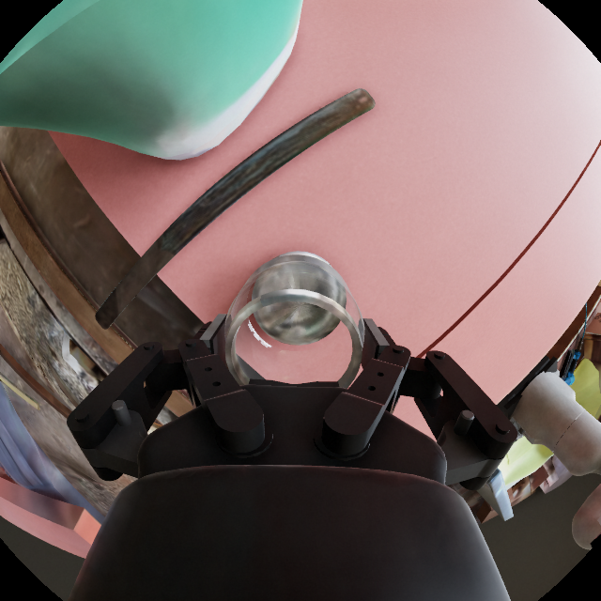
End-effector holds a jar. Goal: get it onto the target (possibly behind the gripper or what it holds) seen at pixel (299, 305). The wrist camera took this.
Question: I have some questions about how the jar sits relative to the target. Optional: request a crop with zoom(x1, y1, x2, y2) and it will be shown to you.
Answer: zoom(200, 210, 360, 370)
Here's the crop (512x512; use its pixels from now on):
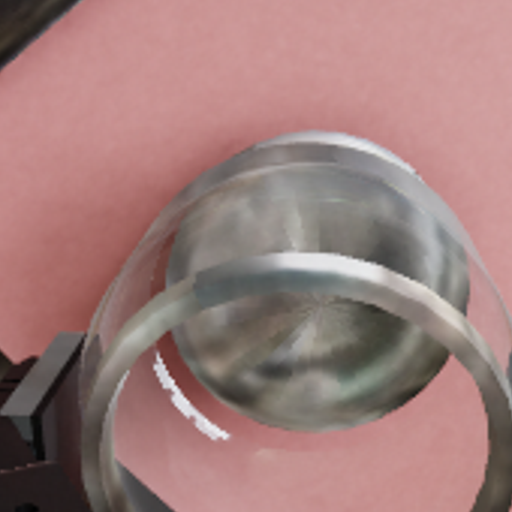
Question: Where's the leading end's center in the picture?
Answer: [307, 315]
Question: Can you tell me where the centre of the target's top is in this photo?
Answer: [319, 304]
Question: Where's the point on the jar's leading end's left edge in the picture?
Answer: [146, 336]
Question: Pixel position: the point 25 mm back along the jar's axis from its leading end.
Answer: [304, 367]
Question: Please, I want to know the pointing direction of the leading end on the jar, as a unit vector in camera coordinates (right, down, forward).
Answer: [0.01, -0.35, 0.94]
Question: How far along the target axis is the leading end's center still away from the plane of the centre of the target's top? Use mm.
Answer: 6.5 mm
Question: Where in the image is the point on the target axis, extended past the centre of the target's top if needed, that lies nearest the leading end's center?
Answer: [321, 314]
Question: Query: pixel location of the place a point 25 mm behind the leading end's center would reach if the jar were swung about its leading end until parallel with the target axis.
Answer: [314, 363]
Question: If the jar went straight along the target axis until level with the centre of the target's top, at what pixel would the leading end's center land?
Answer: [306, 305]
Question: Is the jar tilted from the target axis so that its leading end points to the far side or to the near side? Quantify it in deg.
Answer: Near side, 1.1°
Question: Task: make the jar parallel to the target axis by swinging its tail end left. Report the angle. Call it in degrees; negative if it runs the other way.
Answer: -4.4
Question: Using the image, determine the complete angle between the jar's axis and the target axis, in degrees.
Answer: 4.5°
